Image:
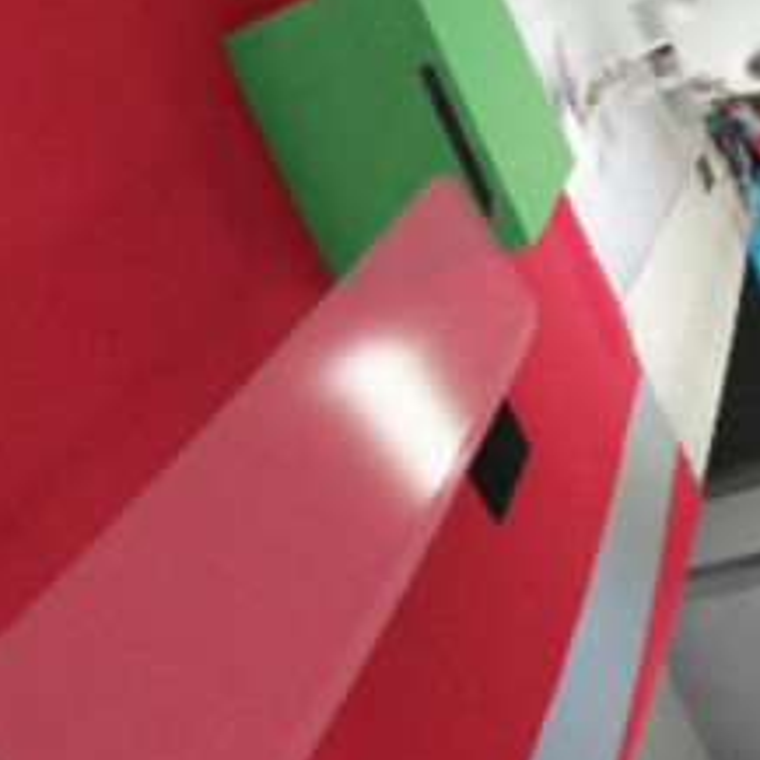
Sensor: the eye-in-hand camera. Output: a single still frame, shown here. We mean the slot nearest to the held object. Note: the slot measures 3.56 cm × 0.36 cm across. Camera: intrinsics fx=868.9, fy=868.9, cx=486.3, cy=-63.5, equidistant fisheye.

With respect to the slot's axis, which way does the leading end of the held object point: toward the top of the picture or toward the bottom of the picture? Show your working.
Leading end at x=493, y=246
50 mm back along its center line: x=381, y=420
If it were straight, that would be at x=391, y=400
The difference has a component of 23.0 px toward the bottom of the picture
At about 5.83 px/mm, that's 23.0 / 5.83 = 3.9 mm
Its tail end leans asin(3.9 / 50) = 4° that way, so its leading end points toward the top of the picture
=> Up
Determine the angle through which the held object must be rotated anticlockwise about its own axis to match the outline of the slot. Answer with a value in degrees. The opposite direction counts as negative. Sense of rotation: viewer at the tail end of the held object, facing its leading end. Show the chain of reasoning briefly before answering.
Across its leading end, its midline runs from x=447, y=175 to x=537, y=313
Matched to the slot, that would run from x=455, y=172 to x=529, y=316
So it's rolled about 6° anticlockwise
=> -6
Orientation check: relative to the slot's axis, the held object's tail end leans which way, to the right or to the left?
Left
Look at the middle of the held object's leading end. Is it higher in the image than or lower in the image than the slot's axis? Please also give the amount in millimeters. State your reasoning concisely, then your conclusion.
Leading end at x=493, y=246, slot at x=459, y=142
Gap along the axis ≈ 28.5 mm
Pushed straight in, it lands at x=529, y=190
Its miss has a component of 41.1 px toward the bottom of the picture
Scale that way ≈ 4.41 px/mm
Offset = 41.1 / 4.41 = 9.3 mm
=> Lower, 9.3 mm
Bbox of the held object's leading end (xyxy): [441, 170, 542, 314]
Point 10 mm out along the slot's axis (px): x=444, y=157
